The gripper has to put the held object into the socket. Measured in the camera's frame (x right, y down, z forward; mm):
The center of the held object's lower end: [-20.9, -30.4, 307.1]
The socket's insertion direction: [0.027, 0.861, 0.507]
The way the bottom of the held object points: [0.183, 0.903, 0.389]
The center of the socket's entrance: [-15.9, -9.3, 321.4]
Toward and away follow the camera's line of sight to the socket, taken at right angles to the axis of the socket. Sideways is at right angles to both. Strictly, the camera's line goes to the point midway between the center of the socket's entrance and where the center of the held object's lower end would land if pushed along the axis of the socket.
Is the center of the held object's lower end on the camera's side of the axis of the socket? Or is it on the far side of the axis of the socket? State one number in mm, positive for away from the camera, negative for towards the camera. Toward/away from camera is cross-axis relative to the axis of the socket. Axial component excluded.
-1.2

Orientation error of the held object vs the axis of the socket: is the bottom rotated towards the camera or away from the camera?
towards

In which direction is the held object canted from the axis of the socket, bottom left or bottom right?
right

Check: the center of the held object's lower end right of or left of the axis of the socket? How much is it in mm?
left, 4.4 mm
